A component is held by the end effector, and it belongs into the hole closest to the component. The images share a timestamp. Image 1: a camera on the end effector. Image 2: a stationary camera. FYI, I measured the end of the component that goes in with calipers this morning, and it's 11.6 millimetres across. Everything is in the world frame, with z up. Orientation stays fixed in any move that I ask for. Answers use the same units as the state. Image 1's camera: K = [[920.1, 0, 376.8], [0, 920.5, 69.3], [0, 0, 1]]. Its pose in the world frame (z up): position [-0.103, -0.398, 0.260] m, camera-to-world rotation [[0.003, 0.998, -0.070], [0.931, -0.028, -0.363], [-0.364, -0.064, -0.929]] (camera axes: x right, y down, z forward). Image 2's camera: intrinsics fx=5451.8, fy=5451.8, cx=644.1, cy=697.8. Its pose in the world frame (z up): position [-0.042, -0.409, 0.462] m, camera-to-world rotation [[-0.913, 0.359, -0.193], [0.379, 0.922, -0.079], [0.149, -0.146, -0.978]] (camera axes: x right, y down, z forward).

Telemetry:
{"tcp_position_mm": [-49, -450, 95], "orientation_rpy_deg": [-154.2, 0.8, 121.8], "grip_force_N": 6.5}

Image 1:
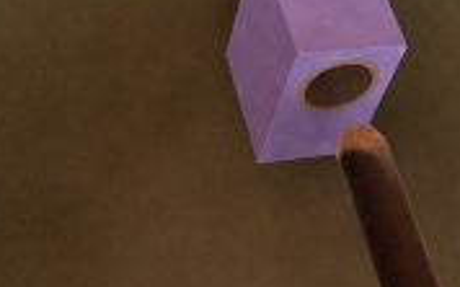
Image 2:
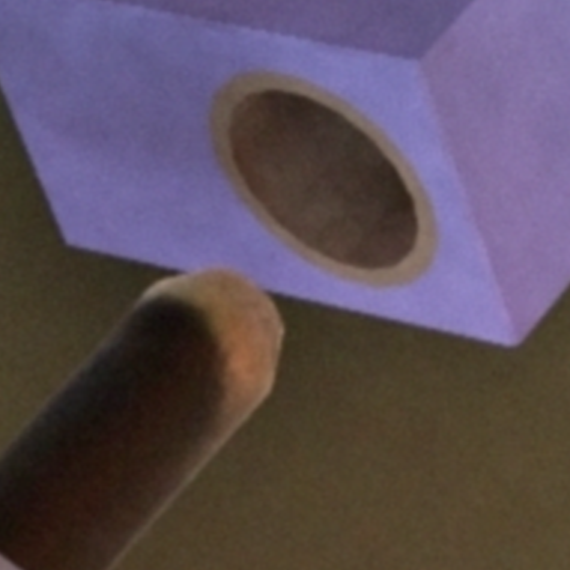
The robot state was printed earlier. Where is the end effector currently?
[-49, -450, 95]

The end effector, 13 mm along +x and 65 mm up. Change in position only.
[13, 0, 65]

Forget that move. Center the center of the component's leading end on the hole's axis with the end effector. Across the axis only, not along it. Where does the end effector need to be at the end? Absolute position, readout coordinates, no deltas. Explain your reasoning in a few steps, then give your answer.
Now at [-49, -450, 95]
Move by [3, -1, -5]
x: -49 + 3 = -46
y: -450 - 1 = -451
z: 95 - 5 = 90
So: [-46, -451, 90]
